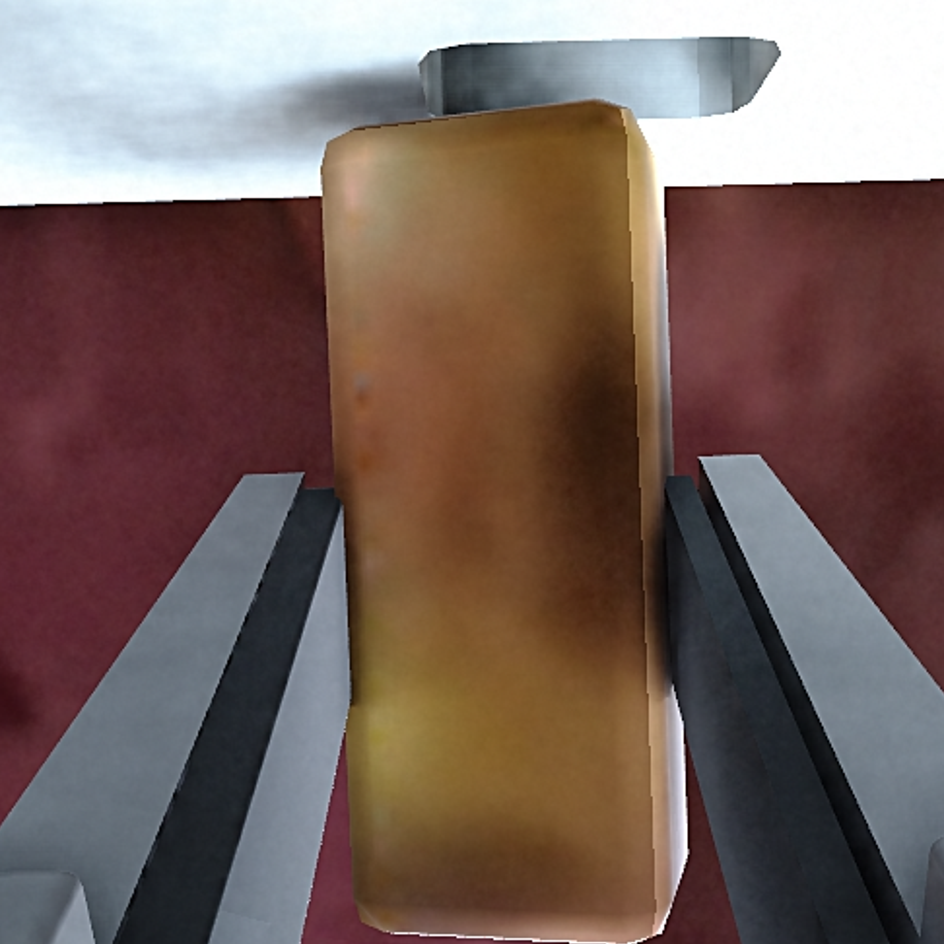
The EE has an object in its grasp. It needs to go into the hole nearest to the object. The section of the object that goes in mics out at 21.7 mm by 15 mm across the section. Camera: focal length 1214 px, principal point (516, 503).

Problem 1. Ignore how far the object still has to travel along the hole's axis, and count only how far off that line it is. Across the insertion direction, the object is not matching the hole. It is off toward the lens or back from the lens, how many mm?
Toward the lens, 0.6 mm.
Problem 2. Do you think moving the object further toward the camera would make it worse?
Yes
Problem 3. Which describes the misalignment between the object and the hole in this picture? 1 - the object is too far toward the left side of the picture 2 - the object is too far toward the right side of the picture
1
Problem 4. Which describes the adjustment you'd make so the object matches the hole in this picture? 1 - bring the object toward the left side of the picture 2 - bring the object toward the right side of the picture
2
